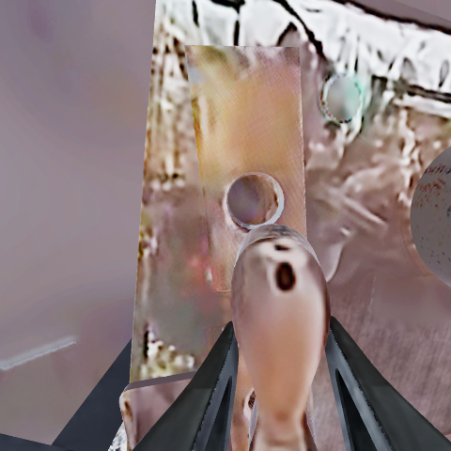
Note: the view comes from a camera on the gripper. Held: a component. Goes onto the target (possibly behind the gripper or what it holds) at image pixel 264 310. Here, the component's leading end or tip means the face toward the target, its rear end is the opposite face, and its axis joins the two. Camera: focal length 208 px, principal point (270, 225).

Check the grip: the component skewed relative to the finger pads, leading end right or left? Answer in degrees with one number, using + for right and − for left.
0
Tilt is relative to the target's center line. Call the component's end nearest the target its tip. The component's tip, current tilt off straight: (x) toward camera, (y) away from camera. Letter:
y
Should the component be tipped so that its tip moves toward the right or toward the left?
Its tip should move toward the left.
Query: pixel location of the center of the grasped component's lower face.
(276, 342)
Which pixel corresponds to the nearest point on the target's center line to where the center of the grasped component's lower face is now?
(270, 343)
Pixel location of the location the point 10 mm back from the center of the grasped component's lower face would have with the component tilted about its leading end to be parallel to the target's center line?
(280, 358)
